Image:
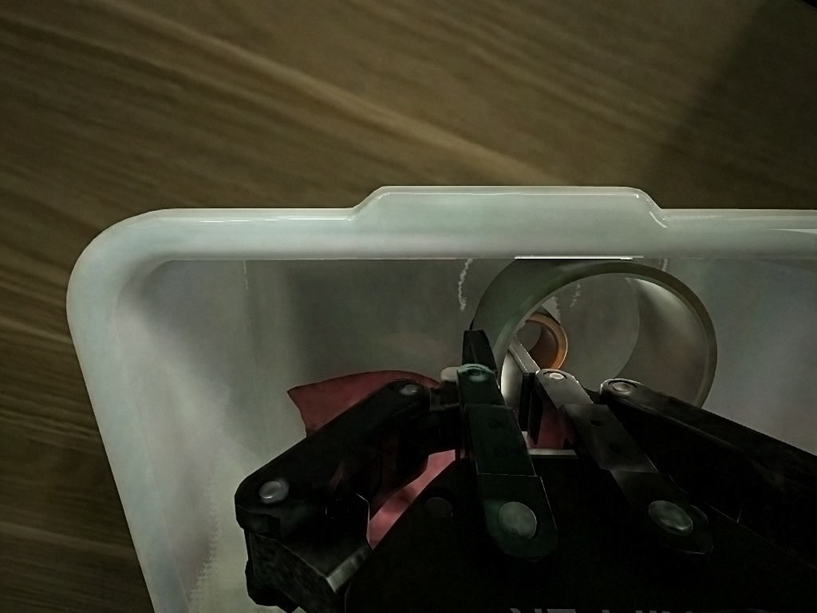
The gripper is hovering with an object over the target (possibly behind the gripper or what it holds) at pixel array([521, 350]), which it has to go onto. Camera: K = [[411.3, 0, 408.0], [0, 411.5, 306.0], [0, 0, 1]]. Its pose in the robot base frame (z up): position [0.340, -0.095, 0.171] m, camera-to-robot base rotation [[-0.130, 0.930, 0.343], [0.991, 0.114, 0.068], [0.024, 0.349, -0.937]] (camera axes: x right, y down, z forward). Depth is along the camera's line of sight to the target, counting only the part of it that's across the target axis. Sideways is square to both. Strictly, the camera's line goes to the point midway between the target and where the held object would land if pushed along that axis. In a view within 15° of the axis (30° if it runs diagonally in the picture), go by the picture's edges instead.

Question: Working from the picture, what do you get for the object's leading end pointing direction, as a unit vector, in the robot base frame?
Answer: [0.04, 0.04, -1.00]
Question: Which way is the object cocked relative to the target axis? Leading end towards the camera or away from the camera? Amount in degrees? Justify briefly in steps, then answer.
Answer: Leading end at (559, 332)
30 mm back along its center line: (585, 359)
If it were straight, that would be at (586, 362)
The difference has a component of 3.6 px towards the camera
At about 2.08 px/mm, that's 3.6 / 2.08 = 1.7 mm
Its rear end leans asin(1.7 / 30) = 3° that way, so its leading end points away from the camera
=> 3° away
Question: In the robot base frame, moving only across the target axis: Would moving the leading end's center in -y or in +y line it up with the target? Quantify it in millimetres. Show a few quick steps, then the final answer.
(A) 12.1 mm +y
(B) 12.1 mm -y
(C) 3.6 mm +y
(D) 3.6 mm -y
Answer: Move right ≈ -19.9 mm, along [-0.72, 0.70, 0.00]
Move away from the camera ≈ 2.5 mm, along [0.70, 0.72, 0.00]
y: -19.9 × 0.7 + 2.5 × 0.72 = -12.1 mm
=> B
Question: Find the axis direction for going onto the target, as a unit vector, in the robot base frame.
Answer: [0.00, 0.00, -1.00]
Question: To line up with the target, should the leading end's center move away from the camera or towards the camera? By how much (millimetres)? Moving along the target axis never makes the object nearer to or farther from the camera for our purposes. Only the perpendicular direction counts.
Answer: 2.5 mm away
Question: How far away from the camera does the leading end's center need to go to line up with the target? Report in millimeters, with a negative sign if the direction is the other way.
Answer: 2.5
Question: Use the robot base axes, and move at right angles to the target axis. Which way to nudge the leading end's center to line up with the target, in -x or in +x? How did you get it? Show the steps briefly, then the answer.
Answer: Move right ≈ -19.9 mm, along [-0.72, 0.70, 0.00]
Move away from the camera ≈ 2.5 mm, along [0.70, 0.72, 0.00]
x: -19.9 × -0.72 + 2.5 × 0.7 = 16.1 mm
=> +x
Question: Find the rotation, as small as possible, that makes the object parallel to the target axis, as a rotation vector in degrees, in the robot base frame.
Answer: [-2, 2, 0]
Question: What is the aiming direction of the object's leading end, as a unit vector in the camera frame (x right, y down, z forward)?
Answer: [0.01, -0.30, 0.95]
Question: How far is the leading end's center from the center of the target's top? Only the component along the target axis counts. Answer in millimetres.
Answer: 10.2 mm
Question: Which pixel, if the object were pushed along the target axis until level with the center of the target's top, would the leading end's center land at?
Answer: (552, 324)
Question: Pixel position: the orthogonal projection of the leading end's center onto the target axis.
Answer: (527, 359)
